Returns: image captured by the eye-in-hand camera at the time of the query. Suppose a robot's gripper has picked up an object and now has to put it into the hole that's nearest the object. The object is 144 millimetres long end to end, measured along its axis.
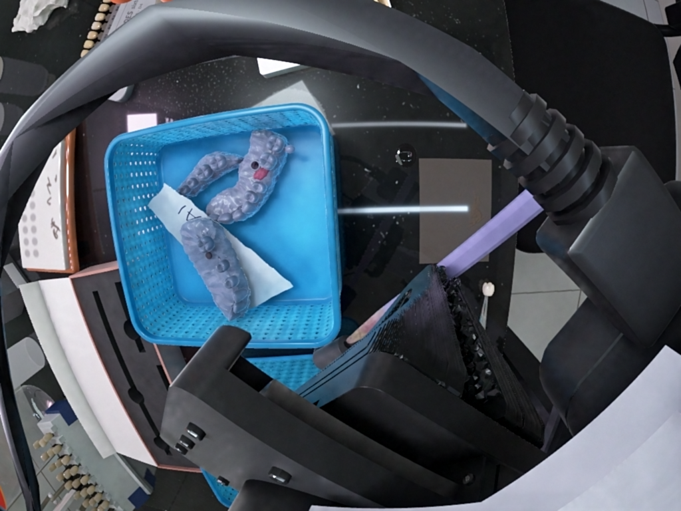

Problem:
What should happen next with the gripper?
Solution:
Tilt the object's rear end 3° down in the image and 7° away from the camera, pivoting on its leading end. Shift the object 0.0022 m down in the image and 0.0008 m towards the camera. Then push it straight in.
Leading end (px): (347, 342)
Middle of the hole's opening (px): (348, 346)
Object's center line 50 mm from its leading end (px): (395, 309)
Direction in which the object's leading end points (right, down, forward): [-0.44, 0.51, 0.74]
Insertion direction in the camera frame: [-0.55, 0.49, 0.67]
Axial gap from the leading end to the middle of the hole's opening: 0.0005 m
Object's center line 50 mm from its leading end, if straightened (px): (405, 310)
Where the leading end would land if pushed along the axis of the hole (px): (347, 342)
